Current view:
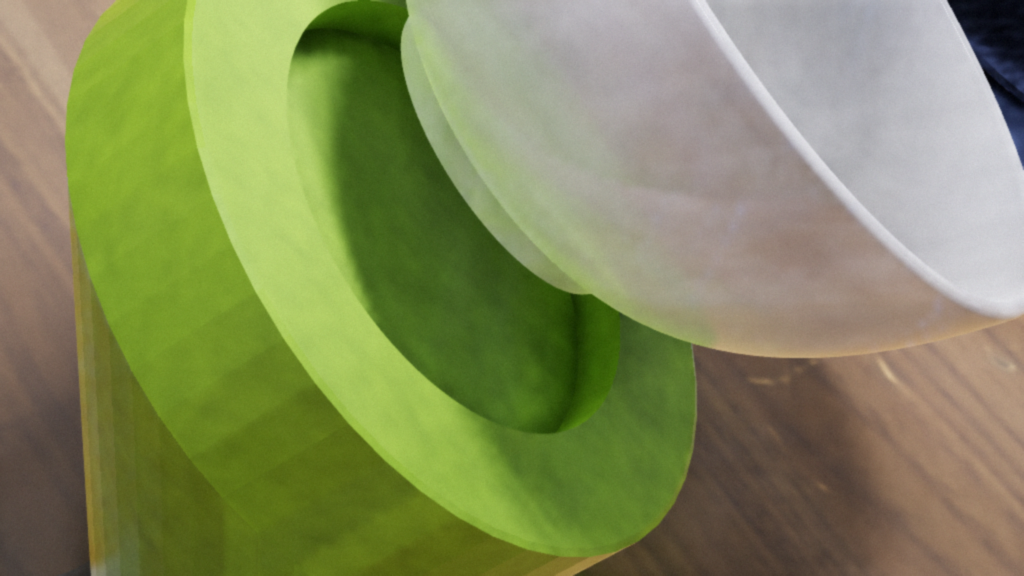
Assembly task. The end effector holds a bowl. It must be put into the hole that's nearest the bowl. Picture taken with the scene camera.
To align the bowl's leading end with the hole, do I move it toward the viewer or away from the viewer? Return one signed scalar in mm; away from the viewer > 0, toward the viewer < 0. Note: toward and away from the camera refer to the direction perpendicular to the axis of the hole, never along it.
-17.0
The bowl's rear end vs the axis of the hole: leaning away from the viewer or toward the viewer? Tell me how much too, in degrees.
away, 8°
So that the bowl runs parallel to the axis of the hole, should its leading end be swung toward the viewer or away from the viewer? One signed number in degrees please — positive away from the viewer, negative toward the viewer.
+8
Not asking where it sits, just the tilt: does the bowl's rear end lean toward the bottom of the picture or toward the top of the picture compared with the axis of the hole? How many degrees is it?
up, 1°
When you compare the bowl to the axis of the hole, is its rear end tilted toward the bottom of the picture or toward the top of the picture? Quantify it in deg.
up, 1°
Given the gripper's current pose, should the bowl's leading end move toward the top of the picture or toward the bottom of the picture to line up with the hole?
down
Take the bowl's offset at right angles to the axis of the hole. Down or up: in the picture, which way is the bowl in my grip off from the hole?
up
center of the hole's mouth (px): [461, 212]
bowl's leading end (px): [507, 150]
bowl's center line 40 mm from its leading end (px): [690, 30]
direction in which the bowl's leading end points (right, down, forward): [-0.78, 0.50, 0.38]
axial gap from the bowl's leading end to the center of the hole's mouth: 4.6 mm
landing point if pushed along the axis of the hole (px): [488, 162]
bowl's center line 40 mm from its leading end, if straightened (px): [682, 40]
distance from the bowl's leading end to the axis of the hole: 17.7 mm
